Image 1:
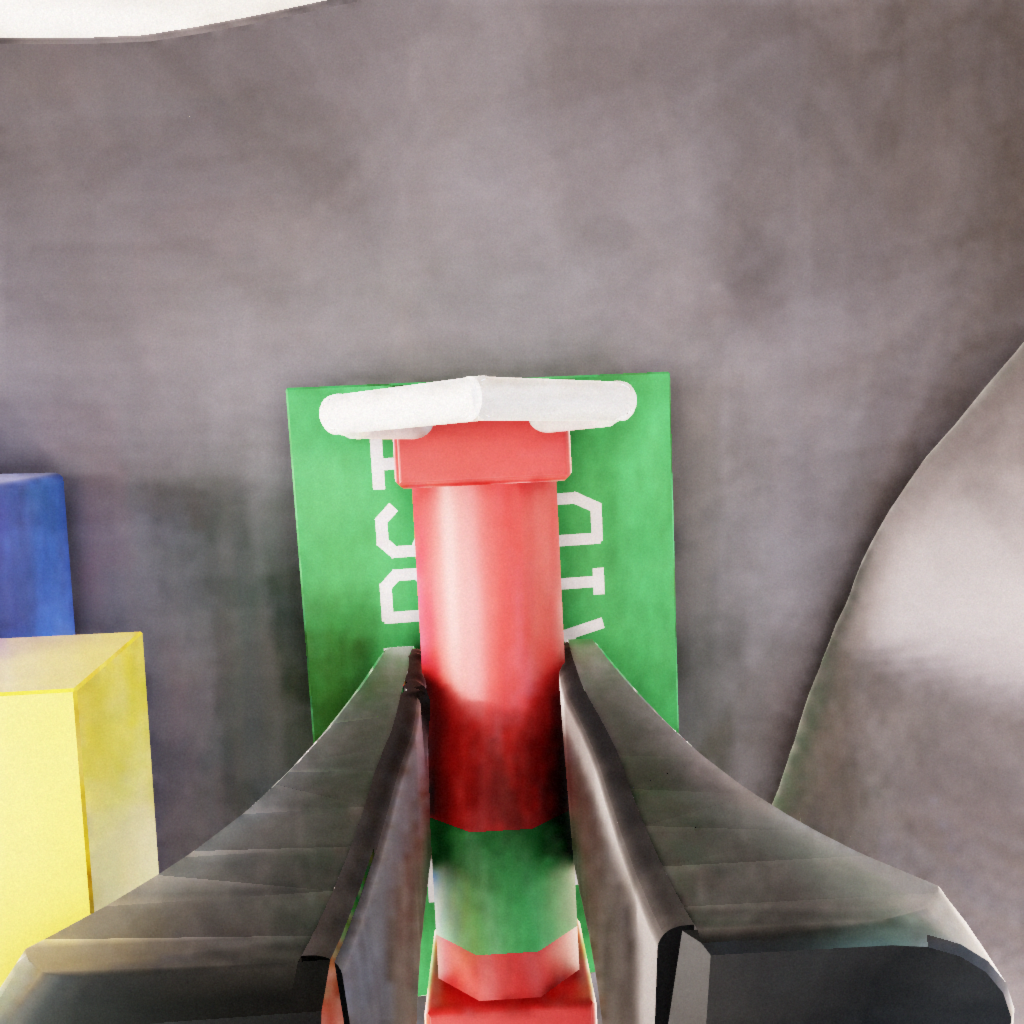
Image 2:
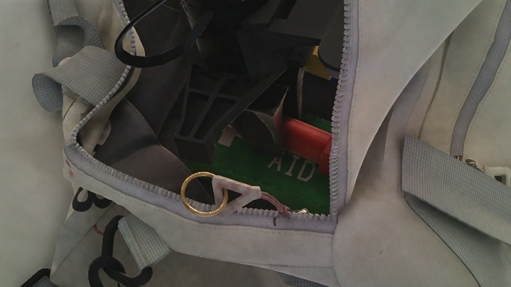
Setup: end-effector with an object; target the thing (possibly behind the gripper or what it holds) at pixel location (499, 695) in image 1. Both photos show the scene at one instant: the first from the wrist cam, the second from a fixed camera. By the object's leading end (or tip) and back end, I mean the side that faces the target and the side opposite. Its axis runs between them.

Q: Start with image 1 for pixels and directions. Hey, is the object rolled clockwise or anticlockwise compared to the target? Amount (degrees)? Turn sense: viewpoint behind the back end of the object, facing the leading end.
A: 0°
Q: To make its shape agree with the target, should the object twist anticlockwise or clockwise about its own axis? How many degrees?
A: 0°
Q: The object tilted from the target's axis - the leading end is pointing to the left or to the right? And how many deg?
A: right, 4°
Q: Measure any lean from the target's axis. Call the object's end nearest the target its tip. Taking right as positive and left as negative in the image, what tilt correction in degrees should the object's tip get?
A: -4°
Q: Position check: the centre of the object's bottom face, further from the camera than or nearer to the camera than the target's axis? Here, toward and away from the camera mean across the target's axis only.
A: nearer
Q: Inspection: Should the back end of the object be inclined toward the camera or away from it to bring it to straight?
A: The back end should be inclined 6° away from the camera.
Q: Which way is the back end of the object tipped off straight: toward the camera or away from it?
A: The back end is tipped toward the camera.
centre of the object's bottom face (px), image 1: (496,702)
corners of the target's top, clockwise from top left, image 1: (282,385), (672,368), (687,963), (331,1011)
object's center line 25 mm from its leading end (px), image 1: (497,756)
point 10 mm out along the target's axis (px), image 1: (507,718)
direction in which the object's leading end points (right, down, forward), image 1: [-0.03, -0.04, 1.00]
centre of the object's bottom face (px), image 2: (275,138)
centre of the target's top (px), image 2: (273,143)
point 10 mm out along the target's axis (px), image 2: (273,135)
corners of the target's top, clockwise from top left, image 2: (220,81), (363,132), (329,208), (183,154)
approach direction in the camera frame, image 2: [0.01, 0.50, 0.87]
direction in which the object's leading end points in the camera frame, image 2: [-0.10, 0.55, 0.83]
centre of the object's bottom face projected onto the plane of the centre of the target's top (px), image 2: (275,142)
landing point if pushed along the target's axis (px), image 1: (492,691)
